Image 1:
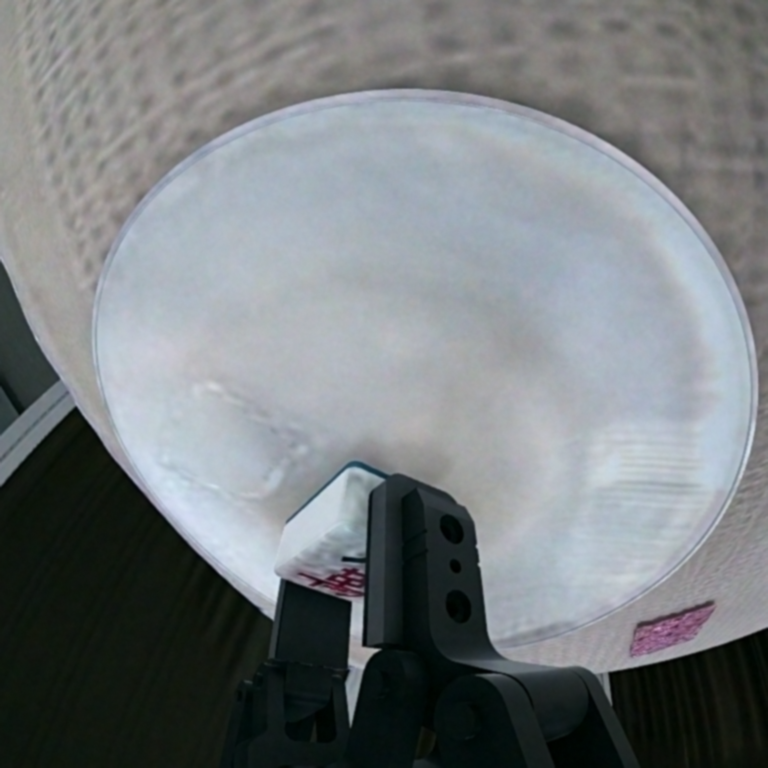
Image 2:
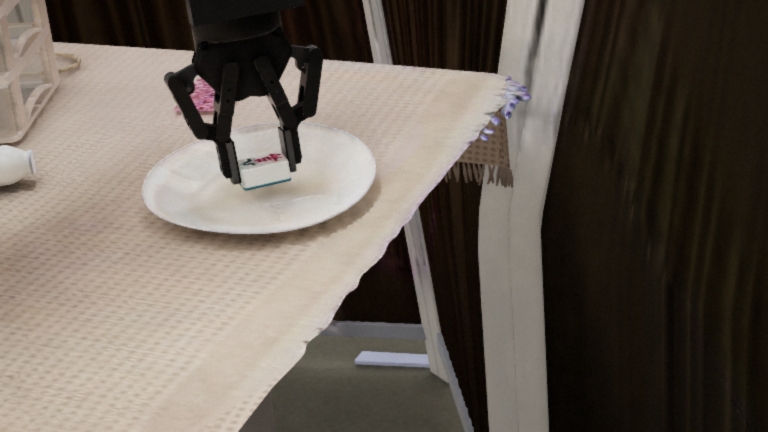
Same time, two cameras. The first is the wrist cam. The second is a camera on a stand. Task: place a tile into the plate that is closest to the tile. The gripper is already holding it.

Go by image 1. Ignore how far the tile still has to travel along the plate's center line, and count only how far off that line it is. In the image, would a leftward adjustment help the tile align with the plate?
No

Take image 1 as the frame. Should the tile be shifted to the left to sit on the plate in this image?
No

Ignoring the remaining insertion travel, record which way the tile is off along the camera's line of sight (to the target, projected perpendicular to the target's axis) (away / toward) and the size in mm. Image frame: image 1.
Away, 1 mm

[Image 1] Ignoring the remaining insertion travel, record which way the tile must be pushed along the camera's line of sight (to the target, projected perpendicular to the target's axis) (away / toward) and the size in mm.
Toward, 1 mm

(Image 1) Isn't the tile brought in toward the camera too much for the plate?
No

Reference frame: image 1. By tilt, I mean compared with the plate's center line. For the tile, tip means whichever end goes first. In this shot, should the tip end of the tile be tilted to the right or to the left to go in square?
It should be tilted to the right.

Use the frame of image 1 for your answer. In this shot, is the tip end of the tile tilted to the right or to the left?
It's tilted to the left.

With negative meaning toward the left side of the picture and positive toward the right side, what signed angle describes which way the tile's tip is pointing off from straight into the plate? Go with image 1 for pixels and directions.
-7.2°

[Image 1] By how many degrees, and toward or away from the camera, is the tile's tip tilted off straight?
1.6 degrees, toward the camera.

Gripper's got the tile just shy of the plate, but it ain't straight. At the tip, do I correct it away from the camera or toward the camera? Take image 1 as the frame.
Away

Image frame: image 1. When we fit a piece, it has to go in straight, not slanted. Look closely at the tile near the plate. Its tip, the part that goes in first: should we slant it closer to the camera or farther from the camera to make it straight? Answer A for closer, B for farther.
B
